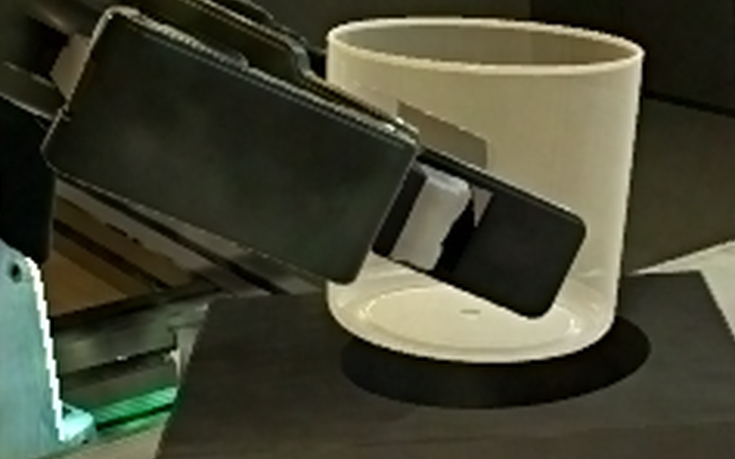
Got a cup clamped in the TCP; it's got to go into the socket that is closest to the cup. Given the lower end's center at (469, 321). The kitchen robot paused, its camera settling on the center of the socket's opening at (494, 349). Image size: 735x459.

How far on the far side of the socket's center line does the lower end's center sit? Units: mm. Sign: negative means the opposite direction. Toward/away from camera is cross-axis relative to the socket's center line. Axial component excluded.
2.2
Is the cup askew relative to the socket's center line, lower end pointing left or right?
Left
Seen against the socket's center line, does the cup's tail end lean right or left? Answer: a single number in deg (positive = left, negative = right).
-6.2
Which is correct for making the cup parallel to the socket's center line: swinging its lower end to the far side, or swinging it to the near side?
Far side
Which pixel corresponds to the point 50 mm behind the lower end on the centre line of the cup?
(482, 87)
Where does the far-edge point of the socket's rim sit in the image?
(490, 300)
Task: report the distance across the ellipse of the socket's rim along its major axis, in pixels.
310 px
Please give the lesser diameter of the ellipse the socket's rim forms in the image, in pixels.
108 px
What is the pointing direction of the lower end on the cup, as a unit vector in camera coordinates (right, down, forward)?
[-0.05, 0.99, 0.13]
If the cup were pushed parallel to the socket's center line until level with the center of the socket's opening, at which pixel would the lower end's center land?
(471, 347)
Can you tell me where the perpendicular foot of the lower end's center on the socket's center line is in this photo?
(492, 323)
